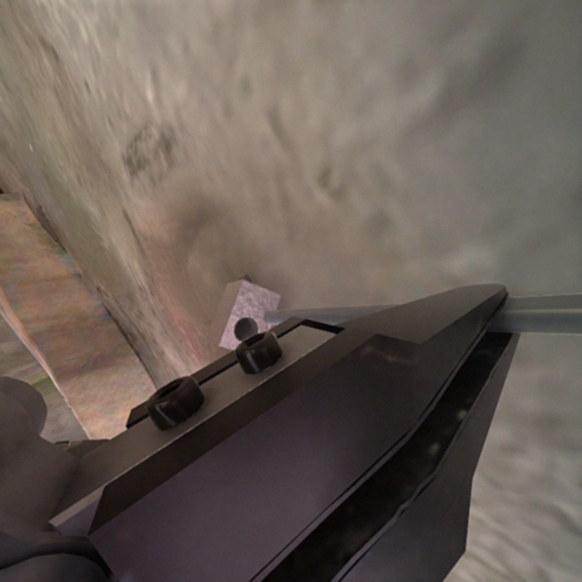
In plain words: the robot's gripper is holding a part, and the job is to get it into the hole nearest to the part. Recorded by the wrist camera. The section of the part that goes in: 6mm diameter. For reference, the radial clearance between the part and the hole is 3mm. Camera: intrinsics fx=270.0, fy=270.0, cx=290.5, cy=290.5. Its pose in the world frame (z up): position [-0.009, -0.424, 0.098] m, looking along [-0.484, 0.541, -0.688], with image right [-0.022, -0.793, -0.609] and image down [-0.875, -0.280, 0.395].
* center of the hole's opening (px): [246, 329]
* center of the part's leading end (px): [268, 317]
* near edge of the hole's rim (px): [234, 327]
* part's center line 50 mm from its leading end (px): [352, 316]
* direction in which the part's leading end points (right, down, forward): [-0.54, 0.09, 0.84]
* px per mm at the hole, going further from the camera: 2.0
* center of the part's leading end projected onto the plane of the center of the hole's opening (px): [256, 316]
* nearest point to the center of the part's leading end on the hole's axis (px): [256, 332]
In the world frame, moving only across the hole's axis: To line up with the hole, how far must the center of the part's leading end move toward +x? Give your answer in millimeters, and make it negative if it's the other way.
-4.1
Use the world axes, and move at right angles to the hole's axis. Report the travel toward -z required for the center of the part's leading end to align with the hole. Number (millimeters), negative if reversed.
-7.2
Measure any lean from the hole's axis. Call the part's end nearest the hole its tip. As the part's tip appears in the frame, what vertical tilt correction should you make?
Tip tilted up
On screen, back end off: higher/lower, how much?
Higher, 3.8°
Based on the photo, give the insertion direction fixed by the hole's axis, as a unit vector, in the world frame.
[-0.47, 0.82, -0.33]
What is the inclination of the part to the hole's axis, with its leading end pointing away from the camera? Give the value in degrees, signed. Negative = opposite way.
-6.0
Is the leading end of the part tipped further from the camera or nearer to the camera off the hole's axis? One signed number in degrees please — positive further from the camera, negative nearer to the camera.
-6.0
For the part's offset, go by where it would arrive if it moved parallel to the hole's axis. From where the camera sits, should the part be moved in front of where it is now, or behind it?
in front
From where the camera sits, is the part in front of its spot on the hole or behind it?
behind
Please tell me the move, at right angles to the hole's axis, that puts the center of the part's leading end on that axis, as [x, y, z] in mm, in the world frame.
[-4.1, 0.6, 7.2]
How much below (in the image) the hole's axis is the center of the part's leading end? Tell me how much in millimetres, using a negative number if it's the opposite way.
-7.3
